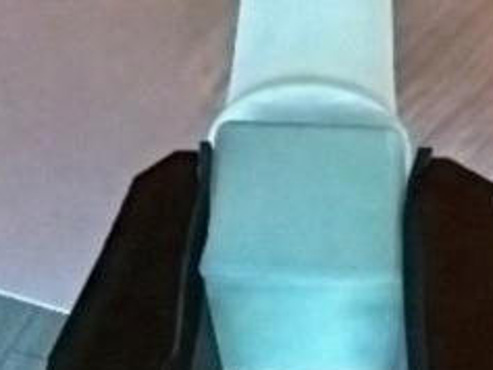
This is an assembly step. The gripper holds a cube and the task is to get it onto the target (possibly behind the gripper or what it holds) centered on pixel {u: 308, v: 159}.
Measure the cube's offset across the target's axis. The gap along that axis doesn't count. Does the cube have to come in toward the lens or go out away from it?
out

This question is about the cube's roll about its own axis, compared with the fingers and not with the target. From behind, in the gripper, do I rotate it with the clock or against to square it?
against

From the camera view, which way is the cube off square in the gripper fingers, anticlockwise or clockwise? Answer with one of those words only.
clockwise

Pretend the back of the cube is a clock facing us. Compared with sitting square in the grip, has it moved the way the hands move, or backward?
It has moved the way the hands move, 2.8°.
